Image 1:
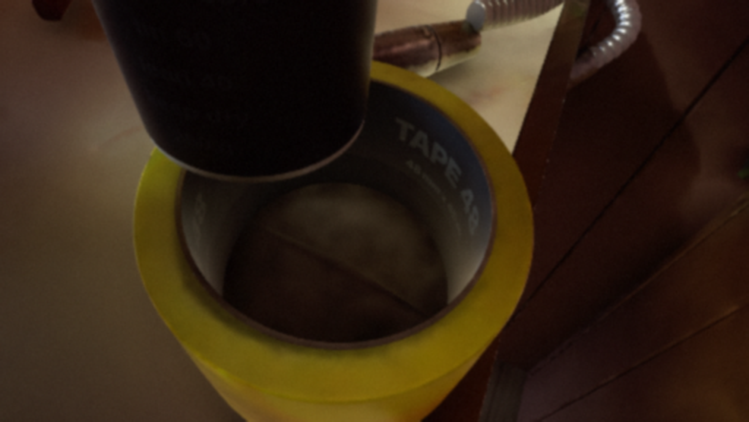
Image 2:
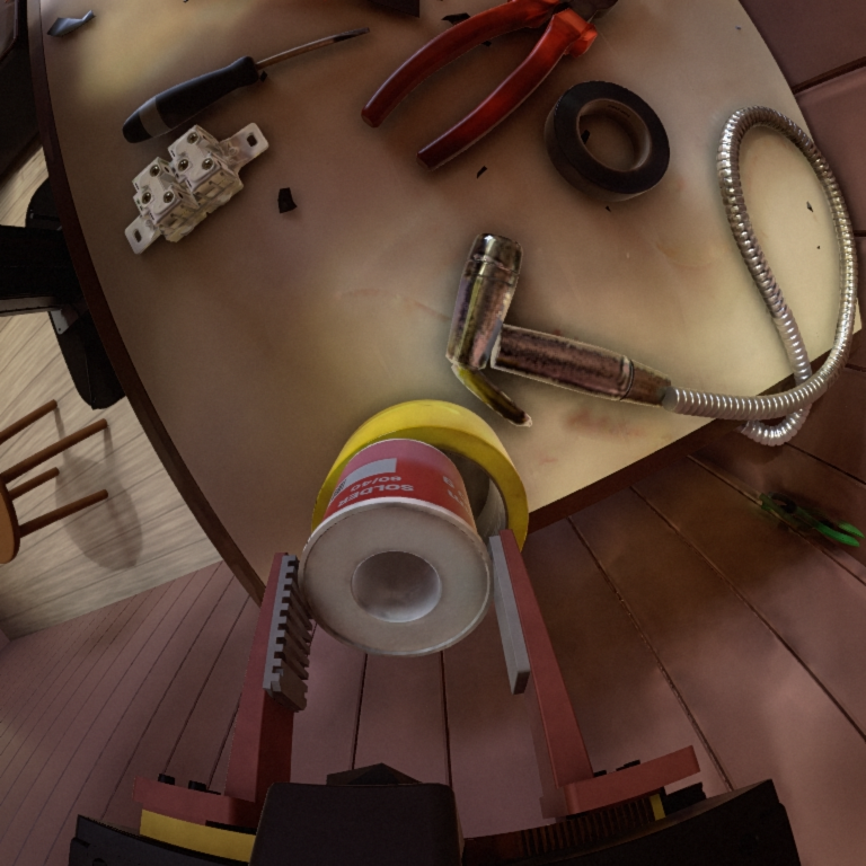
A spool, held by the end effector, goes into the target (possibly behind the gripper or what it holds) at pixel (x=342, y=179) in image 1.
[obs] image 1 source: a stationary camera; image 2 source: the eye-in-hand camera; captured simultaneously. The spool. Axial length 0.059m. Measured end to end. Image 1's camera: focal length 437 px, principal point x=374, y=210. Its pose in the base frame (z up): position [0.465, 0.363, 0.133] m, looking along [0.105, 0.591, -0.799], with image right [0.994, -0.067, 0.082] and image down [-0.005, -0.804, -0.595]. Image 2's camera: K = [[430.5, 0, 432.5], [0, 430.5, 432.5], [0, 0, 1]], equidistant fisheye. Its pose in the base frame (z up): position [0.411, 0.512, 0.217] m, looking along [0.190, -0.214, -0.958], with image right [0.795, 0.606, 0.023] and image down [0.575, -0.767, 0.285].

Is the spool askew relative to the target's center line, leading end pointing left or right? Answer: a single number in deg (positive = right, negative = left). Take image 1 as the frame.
-1

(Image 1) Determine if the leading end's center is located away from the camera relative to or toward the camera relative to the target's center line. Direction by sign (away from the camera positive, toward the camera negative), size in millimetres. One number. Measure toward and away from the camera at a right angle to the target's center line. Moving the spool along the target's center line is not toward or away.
16

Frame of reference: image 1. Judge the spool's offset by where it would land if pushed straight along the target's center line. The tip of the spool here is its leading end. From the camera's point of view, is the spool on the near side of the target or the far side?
The far side.
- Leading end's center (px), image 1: x=259, y=101
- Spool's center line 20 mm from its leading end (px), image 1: x=248, y=23
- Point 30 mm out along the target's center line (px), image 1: x=345, y=78
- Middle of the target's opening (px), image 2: x=419, y=535
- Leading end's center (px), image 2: x=400, y=500
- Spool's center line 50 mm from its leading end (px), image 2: x=396, y=573
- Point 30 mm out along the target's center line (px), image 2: x=419, y=574
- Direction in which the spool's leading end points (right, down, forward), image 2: [-0.04, -0.29, 0.96]
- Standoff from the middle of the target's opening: 12 mm
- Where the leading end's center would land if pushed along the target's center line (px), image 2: x=402, y=488
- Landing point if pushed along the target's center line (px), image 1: x=265, y=137
